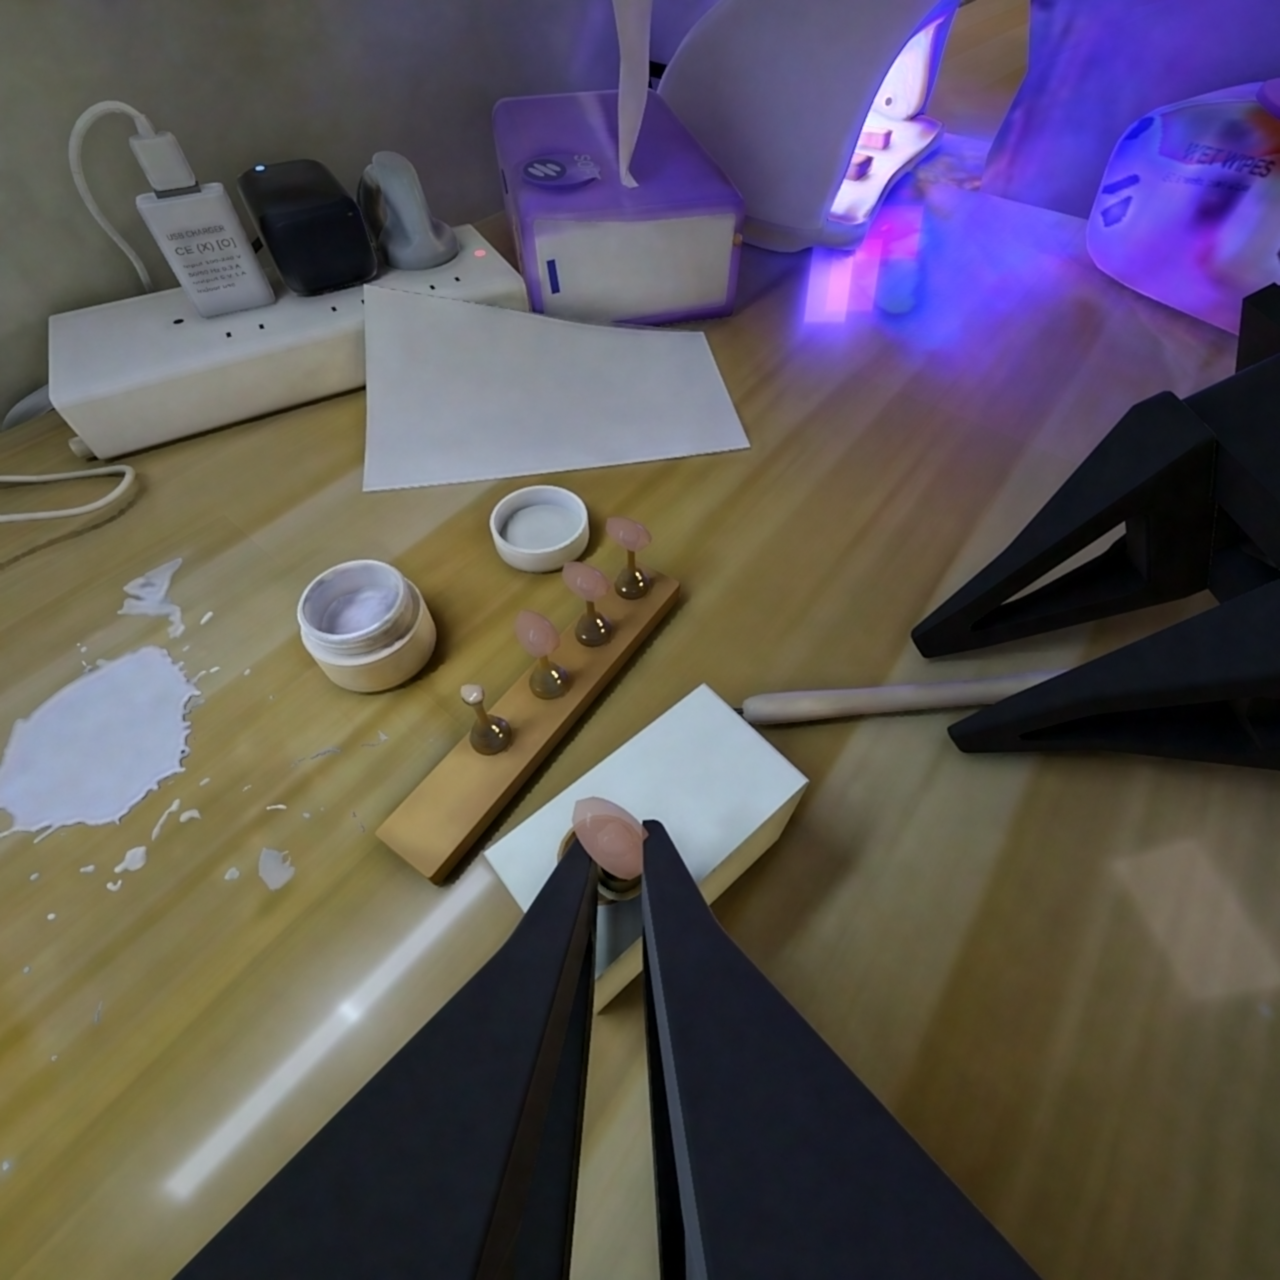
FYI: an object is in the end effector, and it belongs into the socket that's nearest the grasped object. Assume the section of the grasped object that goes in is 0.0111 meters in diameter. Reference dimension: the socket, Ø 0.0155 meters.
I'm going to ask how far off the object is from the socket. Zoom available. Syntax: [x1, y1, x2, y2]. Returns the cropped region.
[520, 770, 770, 1020]
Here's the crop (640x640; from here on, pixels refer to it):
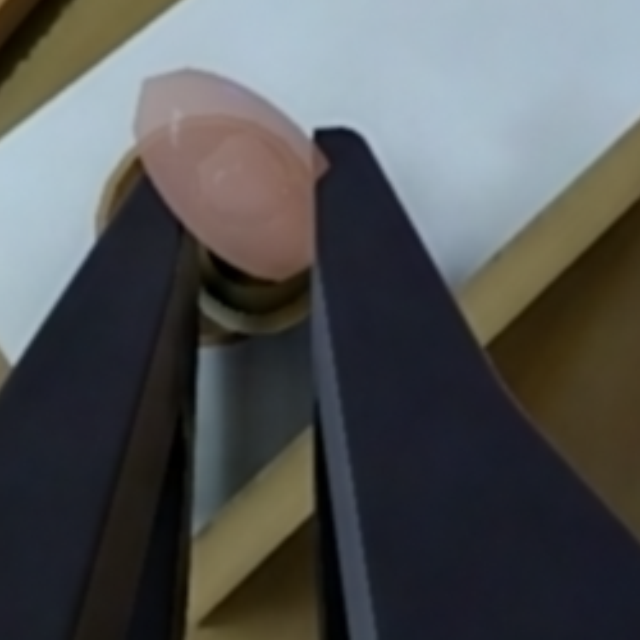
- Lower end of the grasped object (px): (258, 251)
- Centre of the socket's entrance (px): (208, 225)
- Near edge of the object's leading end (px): (271, 333)
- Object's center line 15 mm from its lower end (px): (250, 207)
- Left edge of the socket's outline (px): (104, 244)
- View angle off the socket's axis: 17°
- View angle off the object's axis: 10°
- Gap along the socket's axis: 3.1 mm
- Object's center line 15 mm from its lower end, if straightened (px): (252, 185)
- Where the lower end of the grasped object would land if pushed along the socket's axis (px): (259, 263)
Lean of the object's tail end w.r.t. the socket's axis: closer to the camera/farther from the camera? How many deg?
5° closer
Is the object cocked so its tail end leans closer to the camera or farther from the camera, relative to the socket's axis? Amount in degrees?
5° closer
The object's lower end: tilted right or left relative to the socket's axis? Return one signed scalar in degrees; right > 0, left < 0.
1
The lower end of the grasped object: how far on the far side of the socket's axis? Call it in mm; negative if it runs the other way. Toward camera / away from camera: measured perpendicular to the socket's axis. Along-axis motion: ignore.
-3.4
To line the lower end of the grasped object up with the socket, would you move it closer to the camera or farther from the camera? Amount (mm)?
3.4 mm farther
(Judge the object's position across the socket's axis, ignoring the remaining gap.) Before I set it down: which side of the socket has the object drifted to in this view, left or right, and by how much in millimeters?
Right, 3.4 millimeters
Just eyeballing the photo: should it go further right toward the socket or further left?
It should go further left.
